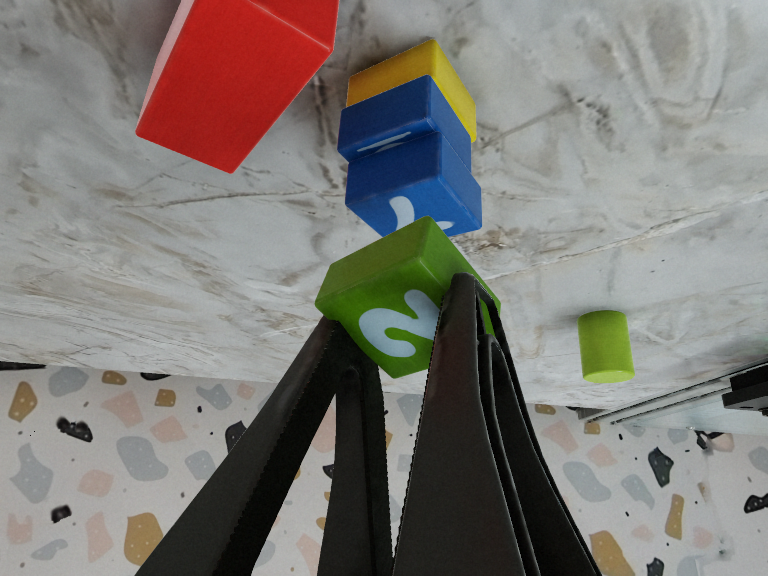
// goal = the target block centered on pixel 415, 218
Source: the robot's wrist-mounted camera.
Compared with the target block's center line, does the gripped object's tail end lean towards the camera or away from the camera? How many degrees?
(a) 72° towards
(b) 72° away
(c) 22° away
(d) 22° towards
d
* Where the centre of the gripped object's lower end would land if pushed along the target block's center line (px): (417, 191)
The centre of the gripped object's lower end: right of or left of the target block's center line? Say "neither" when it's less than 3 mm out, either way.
neither
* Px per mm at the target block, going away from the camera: 2.0
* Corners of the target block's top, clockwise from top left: (342, 206), (439, 176), (484, 230), (397, 251)
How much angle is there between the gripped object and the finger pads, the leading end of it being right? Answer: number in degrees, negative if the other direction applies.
0
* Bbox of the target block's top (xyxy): [342, 176, 484, 251]
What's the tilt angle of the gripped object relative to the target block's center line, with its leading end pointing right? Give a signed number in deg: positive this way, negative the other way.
+9
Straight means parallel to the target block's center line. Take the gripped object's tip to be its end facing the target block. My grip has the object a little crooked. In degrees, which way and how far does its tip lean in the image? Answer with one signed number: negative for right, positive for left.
-9°
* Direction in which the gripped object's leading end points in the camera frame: [0.21, -0.69, 0.69]
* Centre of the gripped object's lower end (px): (415, 282)
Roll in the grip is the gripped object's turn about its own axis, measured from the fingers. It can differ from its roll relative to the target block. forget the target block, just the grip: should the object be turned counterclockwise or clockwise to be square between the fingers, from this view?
clockwise
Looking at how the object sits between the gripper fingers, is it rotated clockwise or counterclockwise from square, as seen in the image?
Counterclockwise
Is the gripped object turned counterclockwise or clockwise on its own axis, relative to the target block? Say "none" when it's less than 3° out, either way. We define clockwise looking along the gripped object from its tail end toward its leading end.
Counterclockwise
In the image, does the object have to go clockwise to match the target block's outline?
Yes.
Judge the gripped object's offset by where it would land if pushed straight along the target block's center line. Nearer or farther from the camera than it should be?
nearer
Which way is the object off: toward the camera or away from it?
Toward the camera, 12.7 mm.
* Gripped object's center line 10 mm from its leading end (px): (407, 313)
